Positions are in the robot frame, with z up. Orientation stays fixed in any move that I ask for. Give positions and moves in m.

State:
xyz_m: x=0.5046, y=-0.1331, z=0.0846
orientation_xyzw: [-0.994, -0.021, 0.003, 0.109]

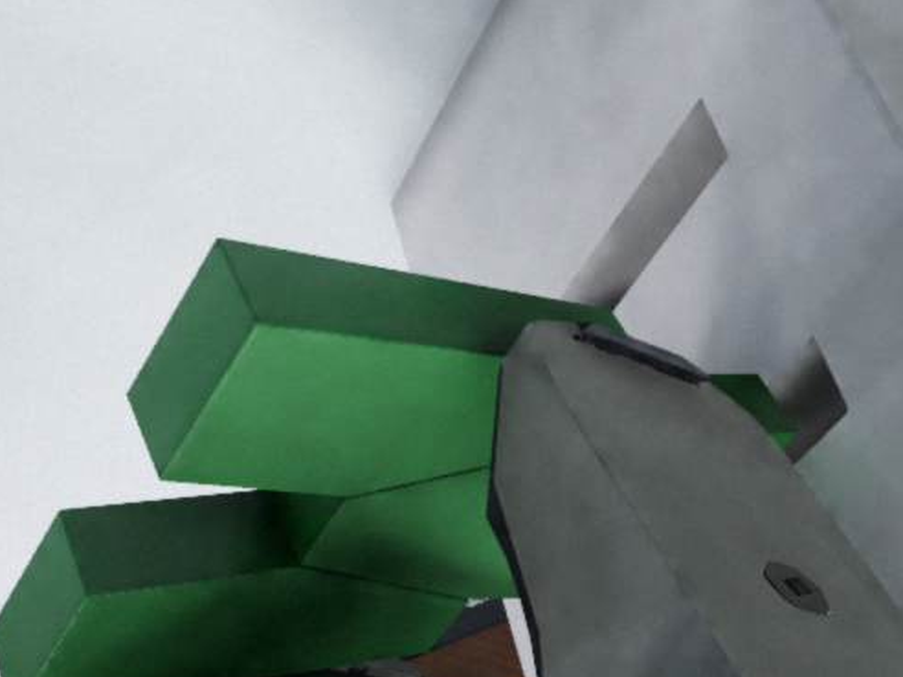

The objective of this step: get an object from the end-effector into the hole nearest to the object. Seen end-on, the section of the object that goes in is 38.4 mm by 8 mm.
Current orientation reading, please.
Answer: [-0.994, -0.021, 0.003, 0.109]
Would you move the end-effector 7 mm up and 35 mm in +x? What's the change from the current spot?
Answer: x=0.0350, y=0.0000, z=0.0070
